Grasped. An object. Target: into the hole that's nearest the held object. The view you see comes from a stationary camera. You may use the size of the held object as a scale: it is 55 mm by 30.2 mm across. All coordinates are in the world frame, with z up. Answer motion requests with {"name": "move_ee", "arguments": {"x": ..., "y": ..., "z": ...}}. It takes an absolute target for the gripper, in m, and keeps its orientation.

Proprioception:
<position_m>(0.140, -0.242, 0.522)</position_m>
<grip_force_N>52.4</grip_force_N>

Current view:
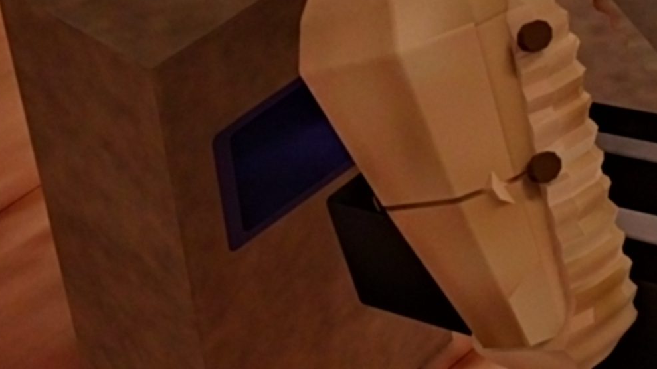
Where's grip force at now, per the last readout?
52.4 N
